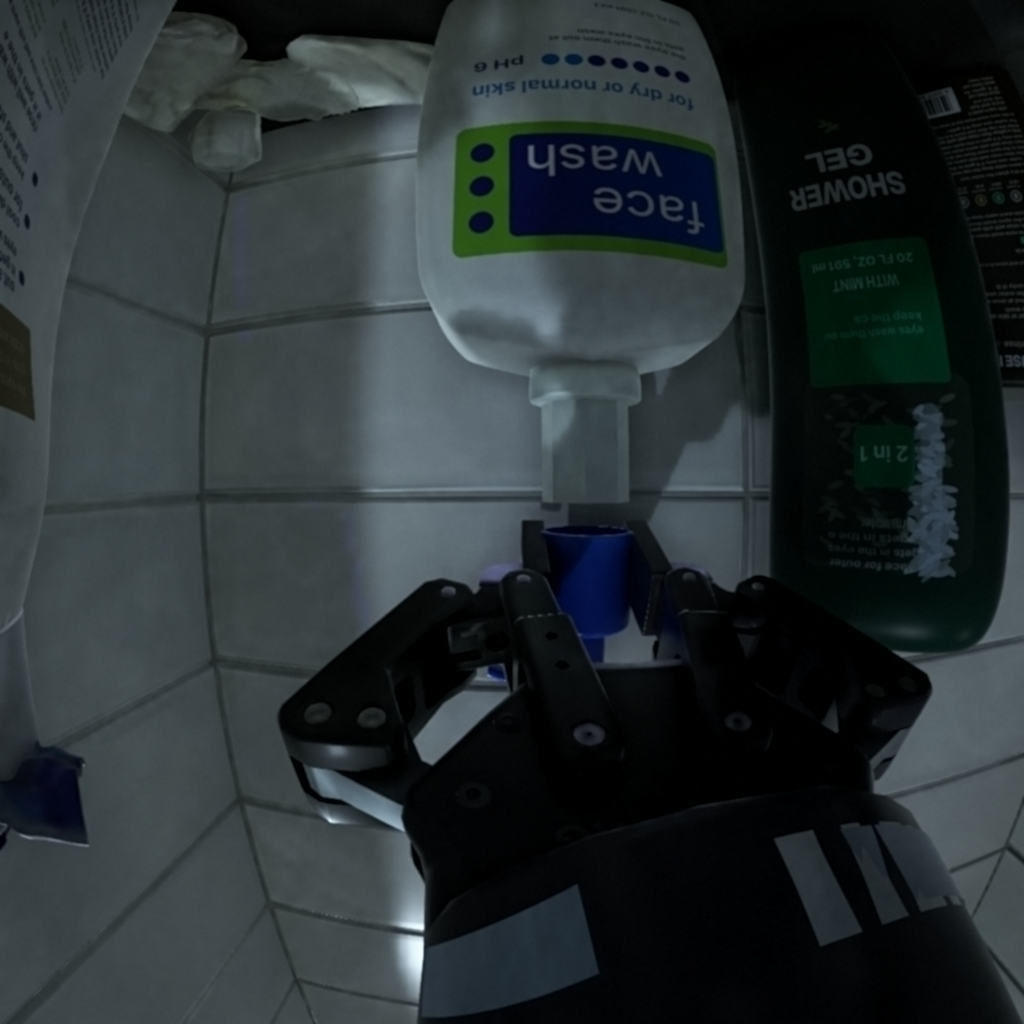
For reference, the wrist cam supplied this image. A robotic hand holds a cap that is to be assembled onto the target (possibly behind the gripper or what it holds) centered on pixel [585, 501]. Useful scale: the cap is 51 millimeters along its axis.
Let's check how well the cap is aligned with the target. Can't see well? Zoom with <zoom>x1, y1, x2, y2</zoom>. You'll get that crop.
<zoom>480, 480, 720, 720</zoom>
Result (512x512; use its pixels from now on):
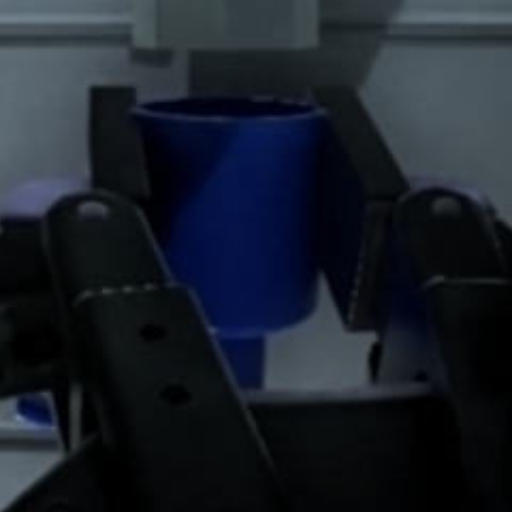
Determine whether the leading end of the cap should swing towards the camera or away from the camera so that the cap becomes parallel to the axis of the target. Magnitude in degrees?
2° away
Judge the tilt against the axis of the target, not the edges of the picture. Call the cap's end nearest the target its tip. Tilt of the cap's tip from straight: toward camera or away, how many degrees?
Toward, 2°
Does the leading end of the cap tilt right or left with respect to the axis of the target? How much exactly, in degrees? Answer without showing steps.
1° right
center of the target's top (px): [225, 46]
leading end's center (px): [227, 107]
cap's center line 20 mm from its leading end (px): [224, 239]
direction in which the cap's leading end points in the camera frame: [0.00, -1.00, -0.08]
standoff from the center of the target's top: 9.4 mm
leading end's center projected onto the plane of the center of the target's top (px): [227, 43]
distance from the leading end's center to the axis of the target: 13.4 mm
